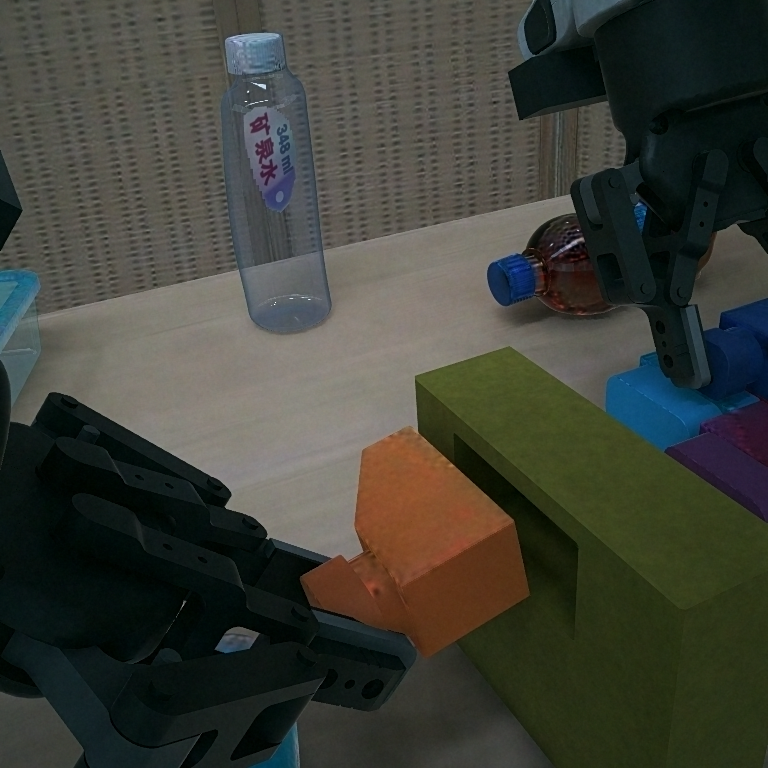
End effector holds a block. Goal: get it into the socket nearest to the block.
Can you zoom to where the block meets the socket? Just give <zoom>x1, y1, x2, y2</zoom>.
<zoom>240, 260, 680, 700</zoom>
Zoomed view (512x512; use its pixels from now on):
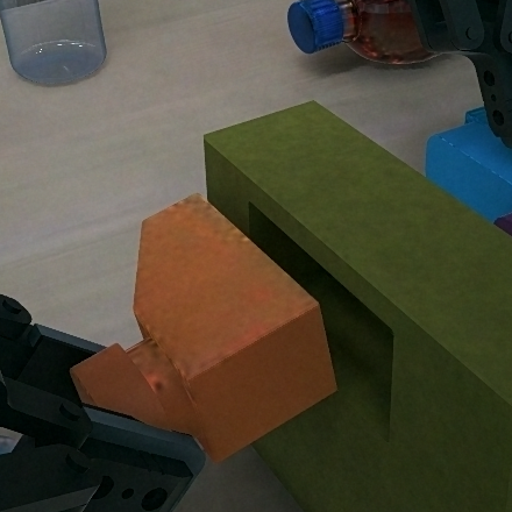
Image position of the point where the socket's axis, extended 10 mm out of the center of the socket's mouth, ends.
(281, 327)
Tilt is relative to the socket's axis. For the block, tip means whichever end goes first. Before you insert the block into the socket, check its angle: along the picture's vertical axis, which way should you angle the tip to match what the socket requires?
Down
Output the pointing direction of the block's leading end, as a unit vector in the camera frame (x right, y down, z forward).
[0.86, -0.44, 0.27]
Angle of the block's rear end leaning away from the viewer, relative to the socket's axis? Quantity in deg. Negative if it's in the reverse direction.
6
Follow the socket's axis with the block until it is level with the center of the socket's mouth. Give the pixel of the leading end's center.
(280, 279)
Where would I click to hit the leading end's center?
(264, 285)
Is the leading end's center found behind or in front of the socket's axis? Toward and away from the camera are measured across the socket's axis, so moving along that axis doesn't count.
behind
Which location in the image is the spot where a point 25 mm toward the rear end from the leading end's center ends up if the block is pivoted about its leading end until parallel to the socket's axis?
(182, 316)
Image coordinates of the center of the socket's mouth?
(314, 314)
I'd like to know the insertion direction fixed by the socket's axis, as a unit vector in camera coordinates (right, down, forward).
[0.89, -0.28, 0.36]
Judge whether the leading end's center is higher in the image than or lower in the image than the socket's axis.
higher
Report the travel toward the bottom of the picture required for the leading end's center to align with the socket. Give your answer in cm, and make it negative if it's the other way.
1.2
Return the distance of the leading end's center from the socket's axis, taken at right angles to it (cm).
1.6 cm
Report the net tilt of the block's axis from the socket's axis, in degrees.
10 degrees
